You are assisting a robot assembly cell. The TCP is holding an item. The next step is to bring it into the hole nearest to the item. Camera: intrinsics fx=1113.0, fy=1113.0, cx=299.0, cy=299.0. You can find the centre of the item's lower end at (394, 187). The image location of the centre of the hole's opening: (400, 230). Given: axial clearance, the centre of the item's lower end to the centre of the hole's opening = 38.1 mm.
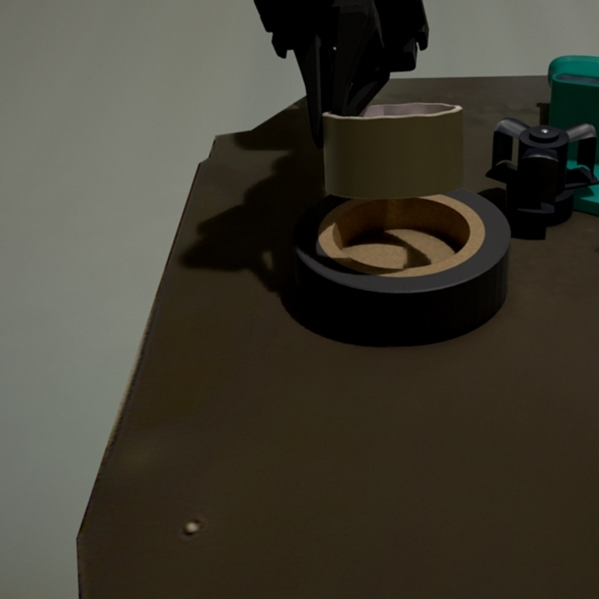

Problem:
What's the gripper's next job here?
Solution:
Tilt the item's tail end 20° nearer to the camera, pivoting on its leading end. Move the item 4 mm to the right and 11 mm further from the camera. Then push it straight in.
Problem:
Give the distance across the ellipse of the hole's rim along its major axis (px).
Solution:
137
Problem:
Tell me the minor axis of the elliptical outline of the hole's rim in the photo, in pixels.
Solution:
71
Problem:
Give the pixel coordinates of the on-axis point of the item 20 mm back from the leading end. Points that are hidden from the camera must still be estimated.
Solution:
(393, 155)
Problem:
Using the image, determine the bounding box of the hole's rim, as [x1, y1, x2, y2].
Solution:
[332, 197, 469, 268]
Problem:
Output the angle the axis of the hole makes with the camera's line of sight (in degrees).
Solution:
59
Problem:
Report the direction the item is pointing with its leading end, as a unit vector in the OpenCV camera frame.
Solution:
[0.05, 0.97, 0.25]
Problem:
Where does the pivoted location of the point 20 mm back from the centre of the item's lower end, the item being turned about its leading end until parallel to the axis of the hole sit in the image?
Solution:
(393, 158)
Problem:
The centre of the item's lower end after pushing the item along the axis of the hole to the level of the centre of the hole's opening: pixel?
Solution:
(395, 240)
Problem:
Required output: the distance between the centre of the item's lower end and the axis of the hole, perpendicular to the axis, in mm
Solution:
12
